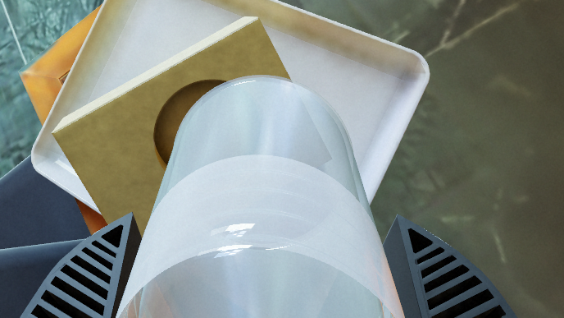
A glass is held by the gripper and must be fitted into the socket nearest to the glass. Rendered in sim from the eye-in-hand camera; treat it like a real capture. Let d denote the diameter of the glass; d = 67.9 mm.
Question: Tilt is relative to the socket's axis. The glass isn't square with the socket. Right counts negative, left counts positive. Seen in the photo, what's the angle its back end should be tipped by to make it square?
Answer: -13°

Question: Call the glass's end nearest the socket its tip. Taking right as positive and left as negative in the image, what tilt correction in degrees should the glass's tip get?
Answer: -13°

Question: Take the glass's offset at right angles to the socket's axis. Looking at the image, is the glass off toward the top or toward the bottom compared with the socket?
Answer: It's off toward the top of the image.

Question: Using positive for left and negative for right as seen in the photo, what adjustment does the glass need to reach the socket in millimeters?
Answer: +4.6 mm

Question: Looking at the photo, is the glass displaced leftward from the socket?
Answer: No
